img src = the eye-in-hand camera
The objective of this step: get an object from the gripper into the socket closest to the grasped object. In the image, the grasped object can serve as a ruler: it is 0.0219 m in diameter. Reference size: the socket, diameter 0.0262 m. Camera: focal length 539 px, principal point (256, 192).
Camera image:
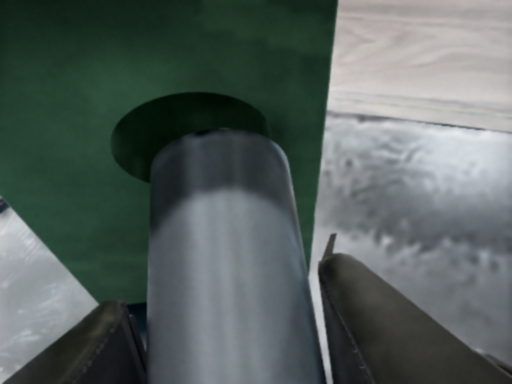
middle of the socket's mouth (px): (192, 146)
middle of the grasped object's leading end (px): (220, 170)
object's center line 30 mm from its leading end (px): (233, 351)
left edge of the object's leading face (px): (151, 175)
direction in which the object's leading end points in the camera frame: [-0.10, -0.80, 0.60]
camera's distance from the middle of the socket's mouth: 9.0 cm
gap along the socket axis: 5 mm
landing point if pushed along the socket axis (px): (217, 144)
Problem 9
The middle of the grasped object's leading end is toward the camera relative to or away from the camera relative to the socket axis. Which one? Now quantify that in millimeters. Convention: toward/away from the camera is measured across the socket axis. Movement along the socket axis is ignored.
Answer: 0 mm
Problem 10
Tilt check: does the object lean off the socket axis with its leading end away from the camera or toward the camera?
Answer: away
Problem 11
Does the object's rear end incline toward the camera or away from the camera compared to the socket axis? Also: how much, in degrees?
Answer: toward, 6°
